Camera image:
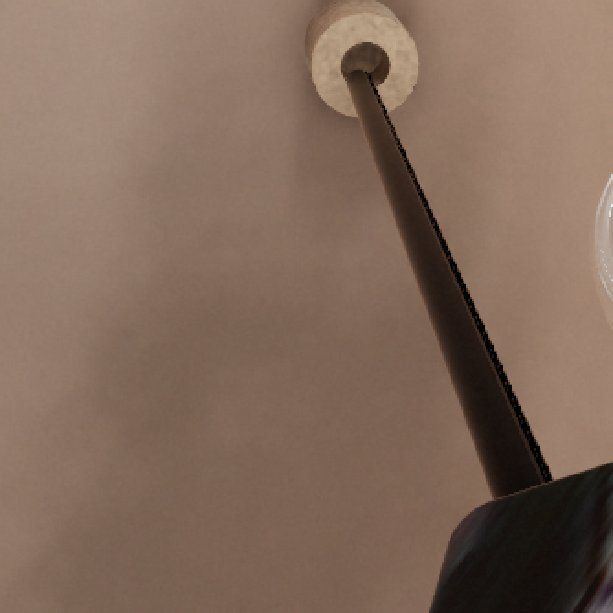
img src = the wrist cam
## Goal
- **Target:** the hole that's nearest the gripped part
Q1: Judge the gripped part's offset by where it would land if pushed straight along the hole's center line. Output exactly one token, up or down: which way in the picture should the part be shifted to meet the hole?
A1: up

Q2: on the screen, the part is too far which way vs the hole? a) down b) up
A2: a

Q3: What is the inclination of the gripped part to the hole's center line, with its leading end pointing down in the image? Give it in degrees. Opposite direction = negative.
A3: -0.6

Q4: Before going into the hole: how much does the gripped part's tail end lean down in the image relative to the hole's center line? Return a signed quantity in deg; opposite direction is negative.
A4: 0.6

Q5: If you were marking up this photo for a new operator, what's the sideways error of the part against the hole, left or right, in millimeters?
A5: Left, 2 mm

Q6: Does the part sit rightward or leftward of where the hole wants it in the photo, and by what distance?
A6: Leftward, 2 mm

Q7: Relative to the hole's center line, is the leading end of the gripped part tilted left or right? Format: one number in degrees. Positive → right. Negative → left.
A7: 0.4

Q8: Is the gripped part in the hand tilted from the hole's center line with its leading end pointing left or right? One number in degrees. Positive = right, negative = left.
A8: 0.4
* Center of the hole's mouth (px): [365, 66]
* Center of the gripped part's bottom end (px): [359, 81]
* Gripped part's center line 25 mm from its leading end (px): [369, 108]
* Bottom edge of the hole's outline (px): [366, 90]
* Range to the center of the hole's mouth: 27.2 cm

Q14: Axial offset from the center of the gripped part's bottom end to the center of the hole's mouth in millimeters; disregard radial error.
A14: Hard to tell from nearly end-on: roughly 0 to 7 mm. A side view would help.
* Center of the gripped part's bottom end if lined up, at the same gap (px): [366, 67]
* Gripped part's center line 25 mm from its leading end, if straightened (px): [370, 106]
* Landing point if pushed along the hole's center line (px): [358, 80]
